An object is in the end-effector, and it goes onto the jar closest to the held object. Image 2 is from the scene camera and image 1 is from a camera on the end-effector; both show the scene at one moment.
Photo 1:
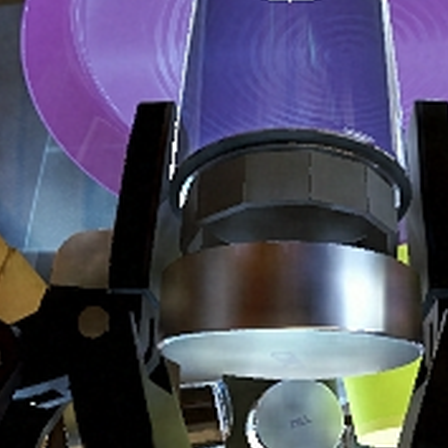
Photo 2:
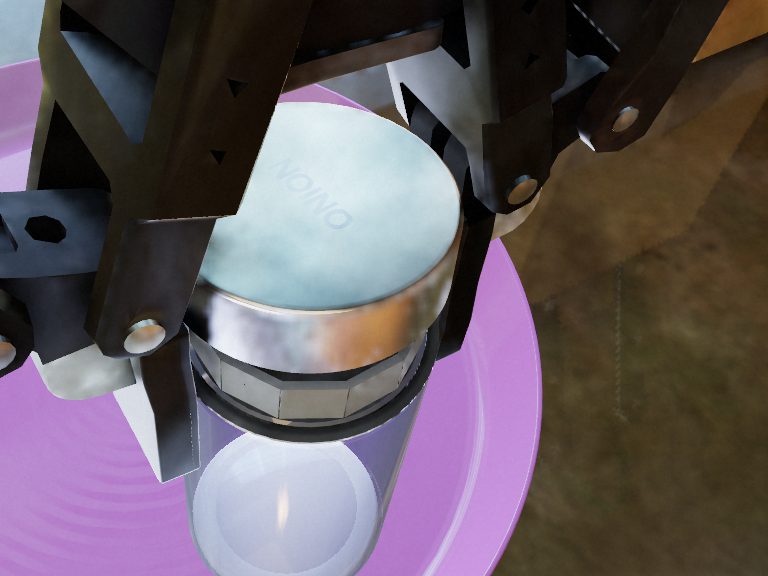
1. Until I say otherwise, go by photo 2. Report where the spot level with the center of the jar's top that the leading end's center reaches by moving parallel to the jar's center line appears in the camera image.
(306, 276)
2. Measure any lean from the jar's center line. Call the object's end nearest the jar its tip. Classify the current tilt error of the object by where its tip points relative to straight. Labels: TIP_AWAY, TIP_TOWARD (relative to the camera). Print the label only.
TIP_TOWARD
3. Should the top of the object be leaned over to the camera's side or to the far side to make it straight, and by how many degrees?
To the camera's side, 7 degrees.
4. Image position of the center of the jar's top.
(310, 284)
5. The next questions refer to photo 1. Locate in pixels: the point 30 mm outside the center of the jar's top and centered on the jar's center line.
(294, 430)
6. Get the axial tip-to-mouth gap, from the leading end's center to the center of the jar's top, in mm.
5 mm
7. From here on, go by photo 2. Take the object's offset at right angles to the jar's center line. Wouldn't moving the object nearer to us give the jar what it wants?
Yes
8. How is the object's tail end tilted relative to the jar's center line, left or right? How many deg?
left, 2 degrees
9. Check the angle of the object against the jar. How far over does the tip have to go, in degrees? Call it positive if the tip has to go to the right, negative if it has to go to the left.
-2°
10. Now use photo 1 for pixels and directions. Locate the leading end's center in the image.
(291, 286)
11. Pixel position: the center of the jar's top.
(290, 255)
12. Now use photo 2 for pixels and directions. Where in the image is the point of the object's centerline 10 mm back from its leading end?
(310, 209)
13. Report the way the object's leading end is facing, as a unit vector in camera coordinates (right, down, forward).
[-0.09, 0.66, 0.74]
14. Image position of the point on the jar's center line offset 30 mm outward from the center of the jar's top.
(325, 151)
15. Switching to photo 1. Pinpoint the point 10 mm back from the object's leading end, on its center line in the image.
(290, 344)
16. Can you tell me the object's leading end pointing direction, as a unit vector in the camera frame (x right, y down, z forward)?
[-0.03, -0.89, 0.46]
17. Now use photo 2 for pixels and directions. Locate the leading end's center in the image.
(308, 257)
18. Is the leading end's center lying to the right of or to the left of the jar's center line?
left
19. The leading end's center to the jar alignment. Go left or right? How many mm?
right, 1 mm
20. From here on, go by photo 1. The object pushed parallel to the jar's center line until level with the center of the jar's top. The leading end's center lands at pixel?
(290, 259)
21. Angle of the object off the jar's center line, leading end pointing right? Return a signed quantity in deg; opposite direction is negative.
+1
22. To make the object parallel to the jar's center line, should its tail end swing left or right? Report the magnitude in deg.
right, 1 degree
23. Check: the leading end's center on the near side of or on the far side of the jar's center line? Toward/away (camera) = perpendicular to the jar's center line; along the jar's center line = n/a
far side
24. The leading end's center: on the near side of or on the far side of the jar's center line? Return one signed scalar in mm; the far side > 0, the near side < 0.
+2
